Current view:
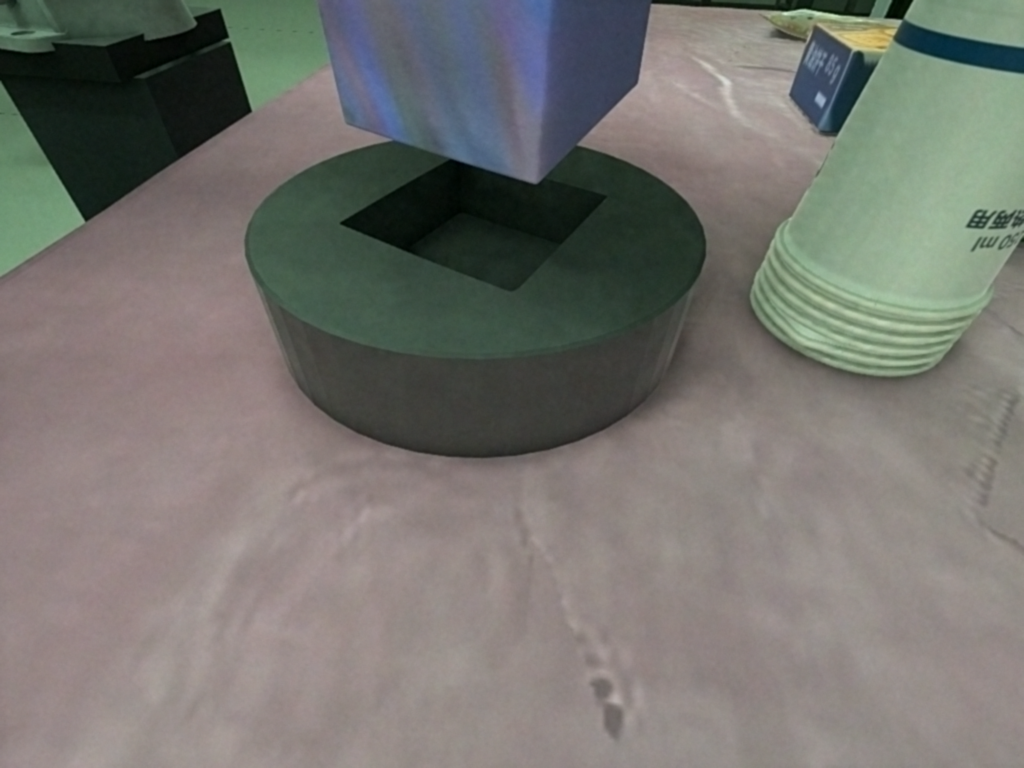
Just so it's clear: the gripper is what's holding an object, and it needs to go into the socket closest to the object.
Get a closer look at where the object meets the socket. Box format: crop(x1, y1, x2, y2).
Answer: crop(70, 0, 650, 580)
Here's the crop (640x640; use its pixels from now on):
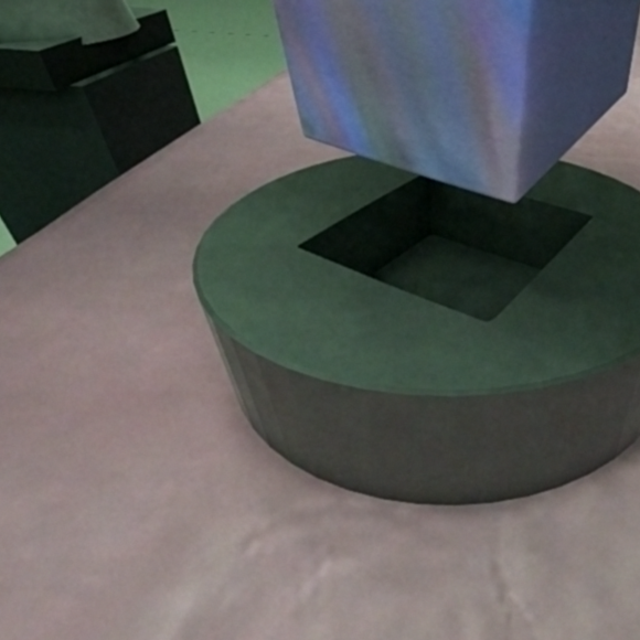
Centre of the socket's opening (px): (453, 231)
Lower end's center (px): (472, 116)
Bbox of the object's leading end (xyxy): [292, 55, 635, 206]
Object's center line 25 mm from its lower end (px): (468, 9)
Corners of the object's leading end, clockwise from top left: (292, 139), (442, 55), (635, 95), (515, 206)
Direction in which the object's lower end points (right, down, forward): [0.02, 0.63, 0.77]
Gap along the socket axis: 34.5 mm
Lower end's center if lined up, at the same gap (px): (451, 115)
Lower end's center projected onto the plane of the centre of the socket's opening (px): (471, 232)
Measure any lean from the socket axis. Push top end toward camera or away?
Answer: away
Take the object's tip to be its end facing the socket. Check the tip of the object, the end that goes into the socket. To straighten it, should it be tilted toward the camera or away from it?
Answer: Toward the camera
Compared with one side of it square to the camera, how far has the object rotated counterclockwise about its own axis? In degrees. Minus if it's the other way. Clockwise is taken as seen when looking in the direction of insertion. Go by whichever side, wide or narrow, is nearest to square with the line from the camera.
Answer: -33
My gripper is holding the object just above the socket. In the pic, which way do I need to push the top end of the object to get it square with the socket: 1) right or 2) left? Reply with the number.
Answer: 1
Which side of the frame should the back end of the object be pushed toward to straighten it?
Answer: Right
